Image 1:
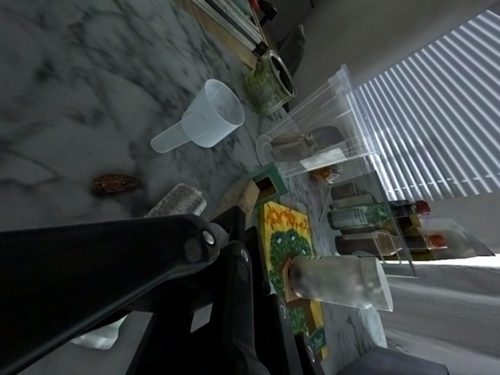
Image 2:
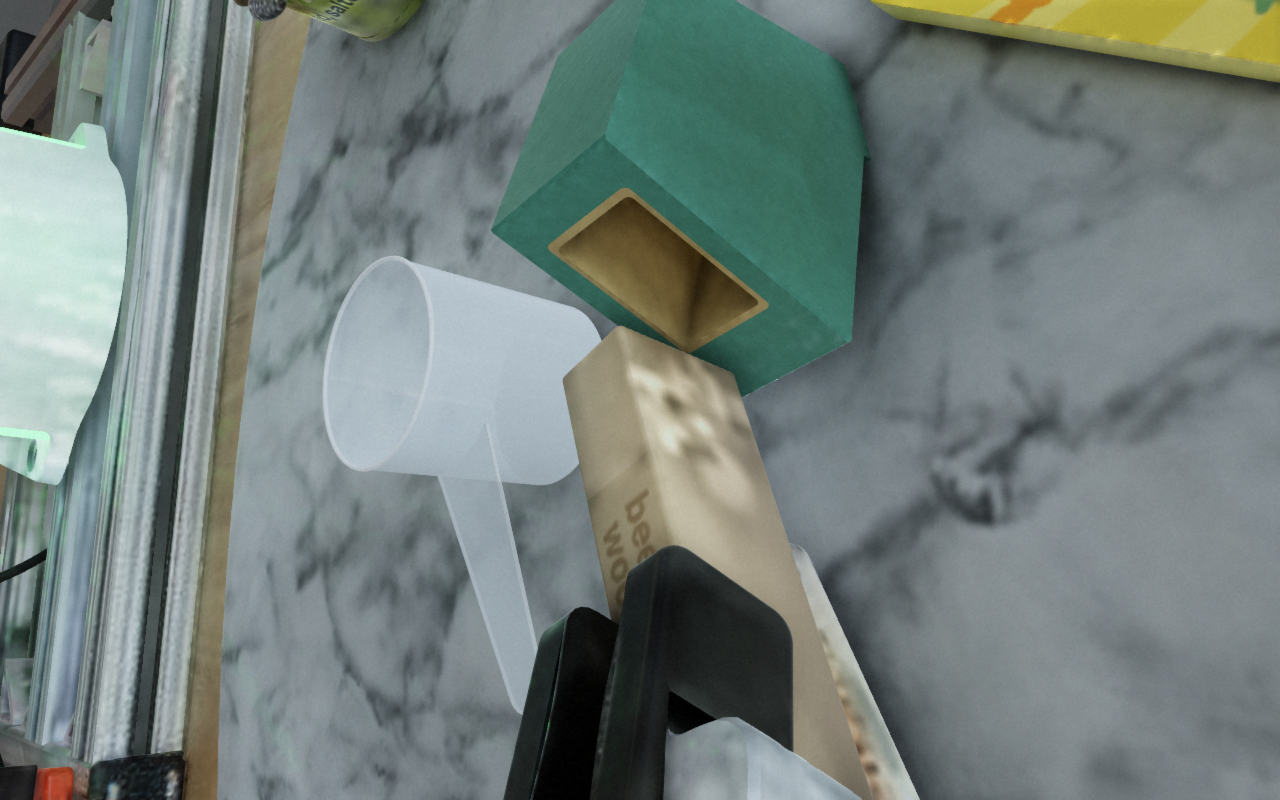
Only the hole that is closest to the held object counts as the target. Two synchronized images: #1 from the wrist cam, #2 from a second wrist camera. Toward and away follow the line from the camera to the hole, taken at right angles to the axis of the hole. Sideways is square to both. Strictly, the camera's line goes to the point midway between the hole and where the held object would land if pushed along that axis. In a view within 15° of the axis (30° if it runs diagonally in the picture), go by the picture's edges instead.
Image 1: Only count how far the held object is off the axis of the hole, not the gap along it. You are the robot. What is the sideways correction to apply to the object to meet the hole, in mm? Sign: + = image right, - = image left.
+13.1 mm
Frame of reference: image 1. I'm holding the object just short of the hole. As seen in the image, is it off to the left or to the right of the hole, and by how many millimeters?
To the left, 13.1 mm
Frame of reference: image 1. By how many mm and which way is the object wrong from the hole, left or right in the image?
13.1 mm left
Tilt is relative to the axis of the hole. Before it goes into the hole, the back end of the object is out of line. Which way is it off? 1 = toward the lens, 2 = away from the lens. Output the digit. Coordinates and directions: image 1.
2
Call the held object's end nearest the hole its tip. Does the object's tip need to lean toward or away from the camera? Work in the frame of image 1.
It needs to lean away from the camera.
